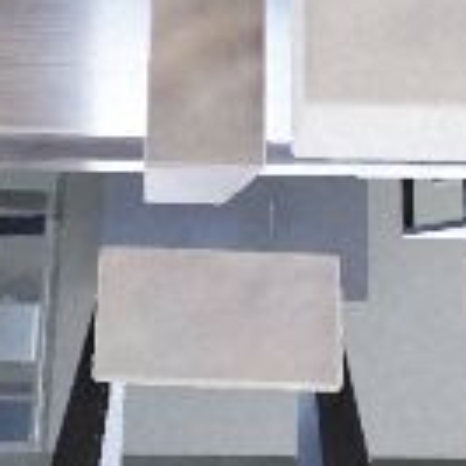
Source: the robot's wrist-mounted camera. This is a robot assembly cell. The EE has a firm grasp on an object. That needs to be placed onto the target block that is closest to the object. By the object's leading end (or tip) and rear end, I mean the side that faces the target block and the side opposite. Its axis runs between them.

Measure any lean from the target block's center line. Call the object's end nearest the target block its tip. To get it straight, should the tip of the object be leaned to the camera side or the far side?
Lean it 4° to the camera side.

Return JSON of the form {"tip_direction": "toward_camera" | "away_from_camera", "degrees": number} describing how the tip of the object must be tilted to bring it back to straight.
{"tip_direction": "toward_camera", "degrees": 4}

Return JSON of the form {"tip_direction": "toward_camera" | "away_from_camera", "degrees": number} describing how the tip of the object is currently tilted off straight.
{"tip_direction": "away_from_camera", "degrees": 4}

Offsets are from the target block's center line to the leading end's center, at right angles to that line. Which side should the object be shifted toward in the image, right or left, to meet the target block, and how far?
Left, 3.8 mm

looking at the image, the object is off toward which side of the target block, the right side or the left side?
the right side
